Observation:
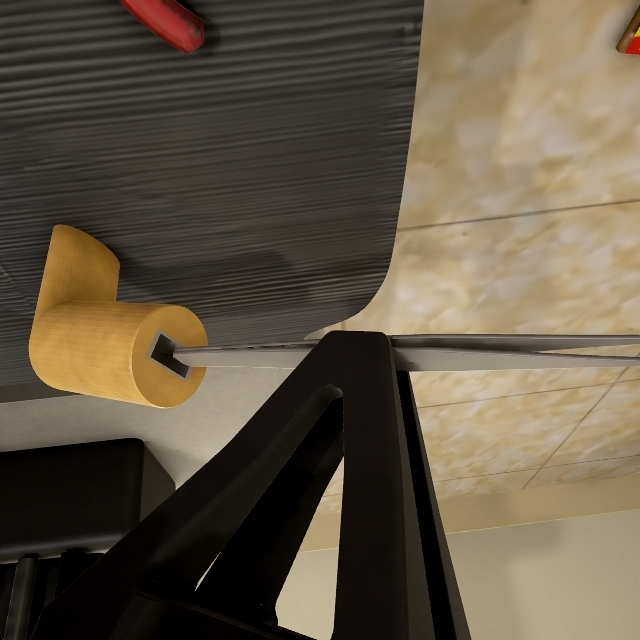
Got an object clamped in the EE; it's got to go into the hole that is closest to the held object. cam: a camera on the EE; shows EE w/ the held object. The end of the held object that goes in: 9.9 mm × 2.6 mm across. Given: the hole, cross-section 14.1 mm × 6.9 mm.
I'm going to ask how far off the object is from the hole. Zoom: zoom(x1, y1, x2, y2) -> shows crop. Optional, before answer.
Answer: zoom(110, 250, 310, 450)
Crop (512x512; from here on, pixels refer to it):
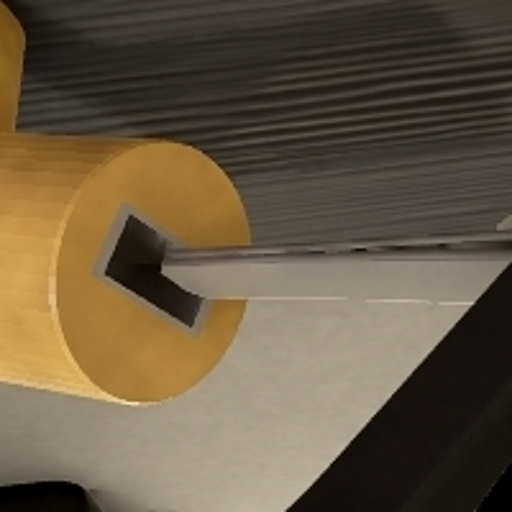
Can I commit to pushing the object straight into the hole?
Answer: Not yet. Swing the object's back end 6° down in the image and 3° closer to the camera, pivoting on its leading end. Shift the object 1.6 mm closer to the camera. Then slide it straight in.
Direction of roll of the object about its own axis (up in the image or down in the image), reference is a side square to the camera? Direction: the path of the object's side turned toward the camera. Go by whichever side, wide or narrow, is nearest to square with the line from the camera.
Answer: Up
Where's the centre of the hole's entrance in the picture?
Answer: (161, 272)
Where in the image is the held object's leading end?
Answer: (176, 274)
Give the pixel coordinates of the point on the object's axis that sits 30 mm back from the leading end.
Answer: (412, 270)
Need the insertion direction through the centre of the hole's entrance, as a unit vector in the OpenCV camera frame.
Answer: [-0.85, -0.04, 0.52]
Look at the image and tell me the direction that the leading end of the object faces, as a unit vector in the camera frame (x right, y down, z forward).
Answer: [-0.88, 0.04, 0.47]
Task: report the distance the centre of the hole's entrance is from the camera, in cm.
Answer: 15.4 cm
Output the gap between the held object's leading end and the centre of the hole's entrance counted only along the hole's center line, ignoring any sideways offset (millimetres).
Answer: 0.6 mm
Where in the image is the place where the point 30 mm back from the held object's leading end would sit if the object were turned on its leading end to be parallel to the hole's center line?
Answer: (402, 299)
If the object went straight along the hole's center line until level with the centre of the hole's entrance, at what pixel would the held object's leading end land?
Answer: (172, 273)
